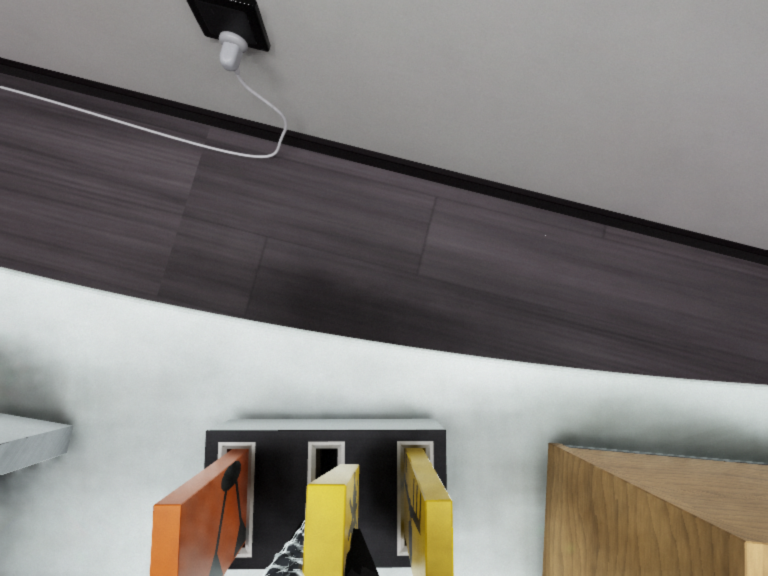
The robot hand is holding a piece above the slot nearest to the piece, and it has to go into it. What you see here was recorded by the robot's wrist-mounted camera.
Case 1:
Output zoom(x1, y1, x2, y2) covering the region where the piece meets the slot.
zoom(190, 356, 410, 576)
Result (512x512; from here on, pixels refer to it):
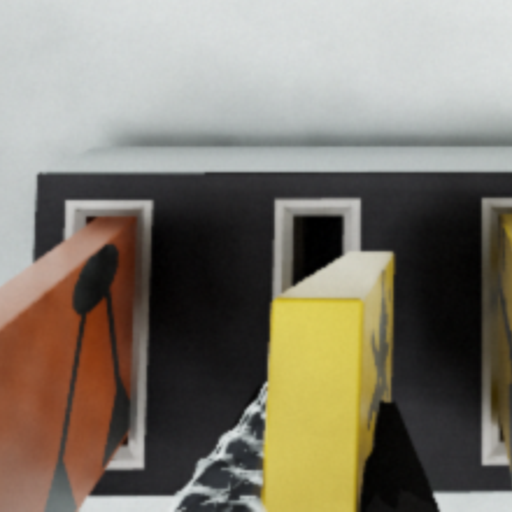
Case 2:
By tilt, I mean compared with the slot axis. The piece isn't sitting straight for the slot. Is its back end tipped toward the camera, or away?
Toward
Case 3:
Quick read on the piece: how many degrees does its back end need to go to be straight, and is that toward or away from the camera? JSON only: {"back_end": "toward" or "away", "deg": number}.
{"back_end": "away", "deg": 9.9}
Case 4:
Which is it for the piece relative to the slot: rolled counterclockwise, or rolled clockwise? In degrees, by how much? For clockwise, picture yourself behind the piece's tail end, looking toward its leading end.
clockwise, 1.1 degrees
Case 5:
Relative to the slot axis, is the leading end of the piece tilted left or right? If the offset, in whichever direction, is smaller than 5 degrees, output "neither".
neither
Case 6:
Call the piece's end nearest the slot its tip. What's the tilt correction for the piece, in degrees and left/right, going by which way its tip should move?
2.5° left
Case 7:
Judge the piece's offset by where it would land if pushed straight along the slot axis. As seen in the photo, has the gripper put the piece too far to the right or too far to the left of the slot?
It has put it too far to the right.
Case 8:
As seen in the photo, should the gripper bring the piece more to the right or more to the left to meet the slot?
It should bring it more to the left.
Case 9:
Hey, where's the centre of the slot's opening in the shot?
(315, 331)
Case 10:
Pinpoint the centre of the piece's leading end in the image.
(367, 373)
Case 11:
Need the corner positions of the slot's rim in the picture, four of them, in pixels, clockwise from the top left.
(285, 211), (348, 210), (347, 453), (281, 455)
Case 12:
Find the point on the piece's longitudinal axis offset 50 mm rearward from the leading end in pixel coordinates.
(345, 439)
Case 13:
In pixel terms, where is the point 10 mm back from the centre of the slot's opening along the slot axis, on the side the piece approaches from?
(310, 350)
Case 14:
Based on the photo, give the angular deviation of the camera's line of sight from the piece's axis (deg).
7.7 degrees
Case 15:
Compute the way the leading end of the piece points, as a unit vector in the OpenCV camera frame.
[-0.02, 0.30, 0.95]
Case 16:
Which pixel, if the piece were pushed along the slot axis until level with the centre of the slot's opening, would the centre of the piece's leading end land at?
(371, 339)
